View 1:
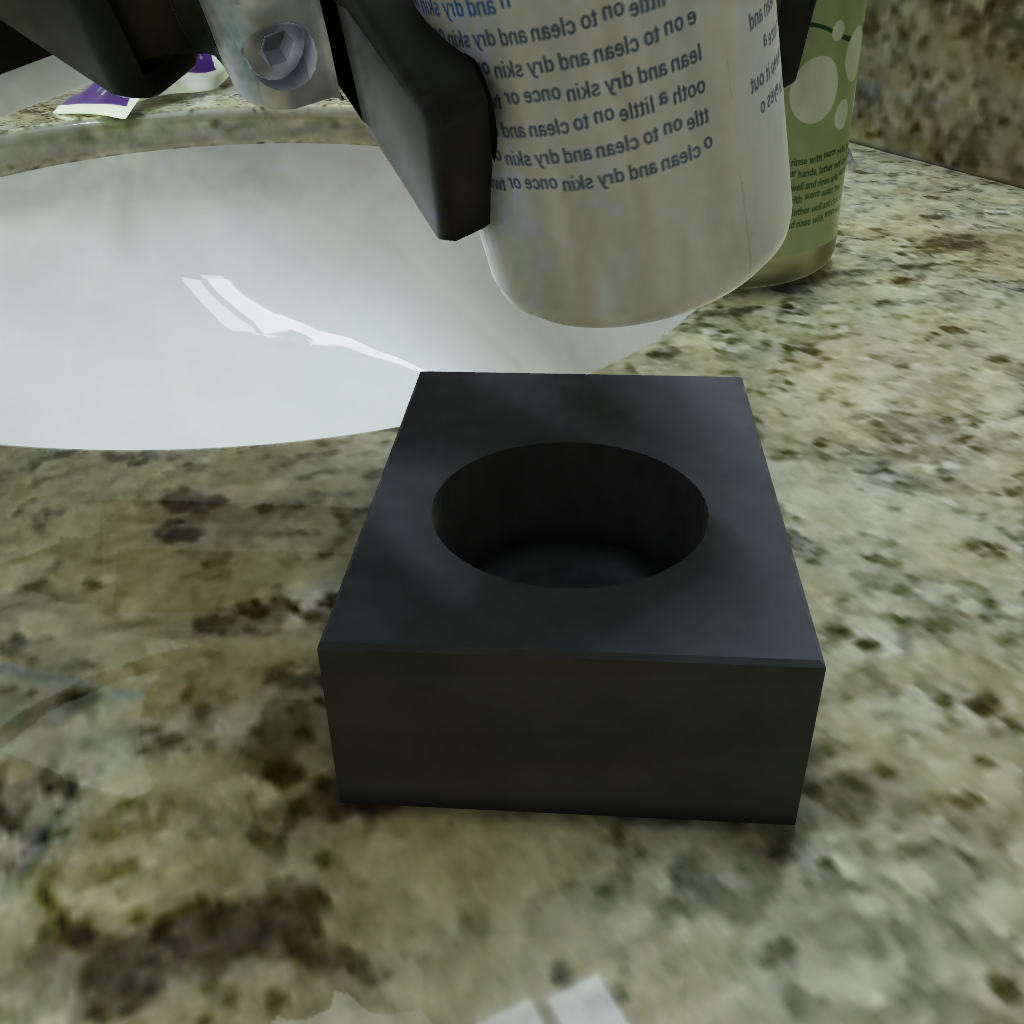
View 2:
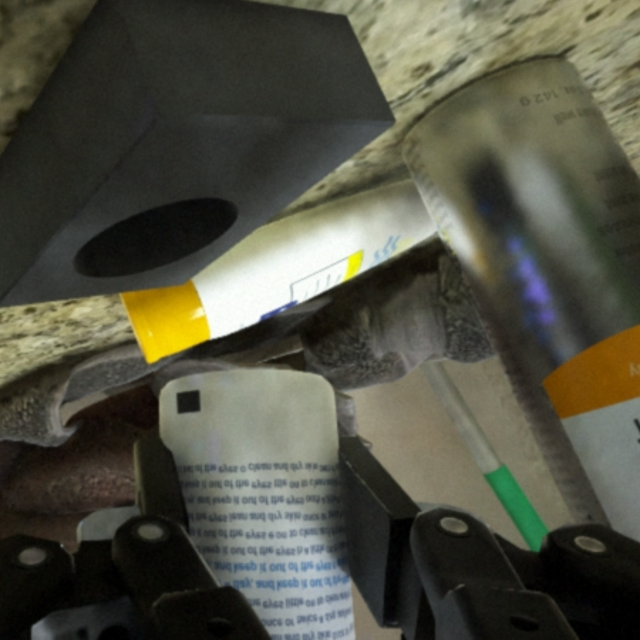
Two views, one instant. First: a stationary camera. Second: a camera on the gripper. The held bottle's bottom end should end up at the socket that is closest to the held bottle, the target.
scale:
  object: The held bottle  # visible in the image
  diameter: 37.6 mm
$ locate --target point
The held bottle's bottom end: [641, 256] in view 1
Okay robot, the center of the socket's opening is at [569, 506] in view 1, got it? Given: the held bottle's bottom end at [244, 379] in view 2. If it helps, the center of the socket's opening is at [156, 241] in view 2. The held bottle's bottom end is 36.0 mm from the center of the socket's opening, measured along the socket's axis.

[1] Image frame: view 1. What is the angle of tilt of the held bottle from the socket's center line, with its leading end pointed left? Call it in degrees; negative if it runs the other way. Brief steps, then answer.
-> Leading end at [641, 256]
20 mm back along its center line: [611, 100]
If it were straight, that would be at [650, 87]
The difference has a component of 39.0 px left
At about 8.73 px/mm, that's 39.0 / 8.73 = 4.5 mm
Its back end leans asin(4.5 / 20) = 13° that way, so its leading end points right
=> -13
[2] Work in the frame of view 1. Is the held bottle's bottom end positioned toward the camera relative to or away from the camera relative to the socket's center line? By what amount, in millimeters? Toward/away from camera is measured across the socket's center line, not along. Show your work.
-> View 1: leading end at [641, 256], socket at [569, 506]
View 2: leading end at [244, 379], socket at [156, 241]
Let g be the gap along the axis, d the offset away from view 1's camera, and s the offset to the right in view 1
s ≈ 8.5 mm
In view 1 it looks 31.9 mm out along the axis: 0.85 g + 0.52 d - 0.02 s = 31.9
In view 2 it looks 35.1 mm out along the axis: 0.94 g - 0.25 d + 0.21 s = 35.1
Solving: g = 36.1 mm, d = 2.6 mm
=> away, 2.6 mm
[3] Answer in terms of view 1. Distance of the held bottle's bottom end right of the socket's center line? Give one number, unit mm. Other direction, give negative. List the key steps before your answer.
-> Leading end at [641, 256], socket at [569, 506]
Gap along the axis ≈ 36.0 mm
Pushed straight in, it lands at [627, 499]
Its miss has a component of 58.4 px right
Scale that way ≈ 6.91 px/mm
Offset = 58.4 / 6.91 = 8.5 mm
=> +8.5
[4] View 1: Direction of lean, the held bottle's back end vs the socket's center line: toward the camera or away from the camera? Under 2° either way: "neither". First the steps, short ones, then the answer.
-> If it were straight, the held bottle would be seen about 72° from end-on
It's seen about 62° from end-on
Its back end leans 72 - 62 = 10° toward the camera, so its leading end points away from the camera
=> toward
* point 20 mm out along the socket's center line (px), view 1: [571, 379]
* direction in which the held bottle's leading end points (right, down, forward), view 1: [0.25, 0.73, 0.64]
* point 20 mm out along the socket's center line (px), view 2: [184, 321]
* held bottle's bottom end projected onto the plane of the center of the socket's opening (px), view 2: [190, 233]
